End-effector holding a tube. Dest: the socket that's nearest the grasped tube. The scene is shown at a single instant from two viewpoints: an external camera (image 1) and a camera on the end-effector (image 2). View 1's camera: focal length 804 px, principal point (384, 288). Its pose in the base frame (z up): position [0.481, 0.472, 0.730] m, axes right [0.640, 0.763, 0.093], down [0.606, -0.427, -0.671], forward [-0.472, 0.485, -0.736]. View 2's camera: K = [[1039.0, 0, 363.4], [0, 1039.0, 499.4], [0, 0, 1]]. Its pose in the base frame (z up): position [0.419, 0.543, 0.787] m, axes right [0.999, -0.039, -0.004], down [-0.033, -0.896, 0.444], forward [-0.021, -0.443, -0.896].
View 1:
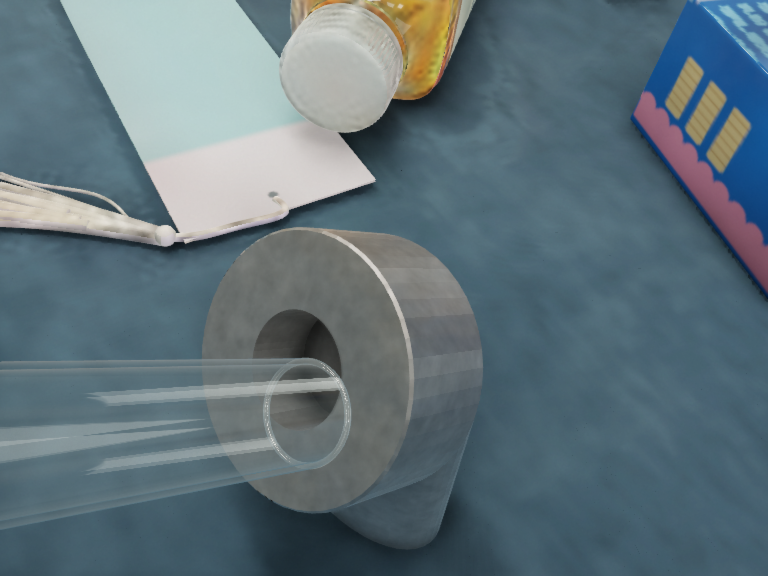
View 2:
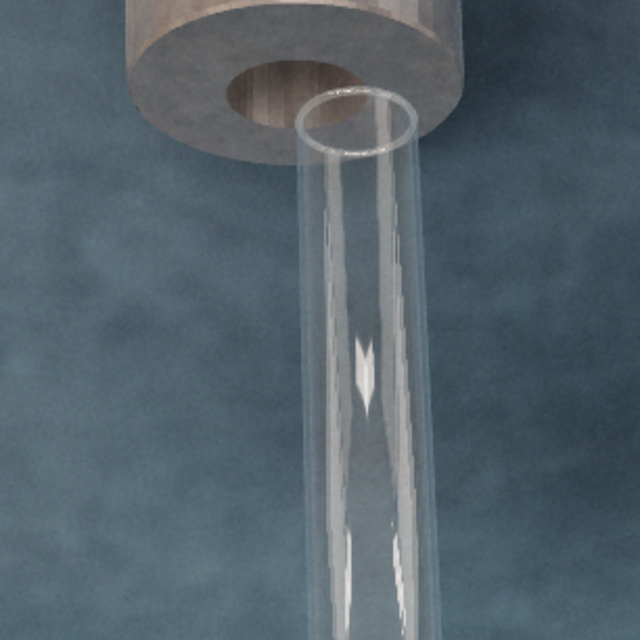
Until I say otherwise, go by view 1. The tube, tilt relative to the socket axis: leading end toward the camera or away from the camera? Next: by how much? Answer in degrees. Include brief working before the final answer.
If it were straight, the tube would be seen about 43° from end-on
It's seen about 39° from end-on
Its back end leans 43 - 39 = 4° toward the camera, so its leading end points away from the camera
So: away, 4 degrees

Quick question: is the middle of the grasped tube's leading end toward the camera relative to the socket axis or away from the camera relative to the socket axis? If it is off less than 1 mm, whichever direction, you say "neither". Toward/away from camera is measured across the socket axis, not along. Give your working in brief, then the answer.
View 1: leading end at (307, 412), socket at (294, 369)
View 2: leading end at (356, 120), socket at (297, 96)
Let g be the gap along the axis, d the offset away from view 1's camera, and s the offset downward in view 1
s ≈ 8.3 mm
In view 1 it looks -1.4 mm out along the axis: 0.69 g + 0.73 d - 0.03 s = -1.4
In view 2 it looks 9.7 mm across the axis (right is positive): -0.61 d + 0.8 s = 9.7
Solving: g = 3.6 mm, d = -5.0 mm
So: toward

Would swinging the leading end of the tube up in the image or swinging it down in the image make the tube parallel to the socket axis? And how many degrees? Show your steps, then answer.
Leading end at (307, 412)
50 mm back along its center line: (70, 437)
If it were straight, that would be at (55, 462)
The difference has a component of 23.0 px up in the image
At about 7.63 px/mm, that's 23.0 / 7.63 = 3.0 mm
Its back end leans asin(3.0 / 50) = 3° that way, so its leading end points down in the image
So: up, 3 degrees
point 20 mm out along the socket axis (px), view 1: (214, 380)
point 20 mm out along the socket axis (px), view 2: (300, 214)
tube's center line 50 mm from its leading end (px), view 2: (366, 411)
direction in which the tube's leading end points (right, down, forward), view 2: [-0.03, -0.98, 0.19]
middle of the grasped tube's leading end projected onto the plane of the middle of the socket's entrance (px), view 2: (355, 99)
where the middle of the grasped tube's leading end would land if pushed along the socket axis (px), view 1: (320, 410)
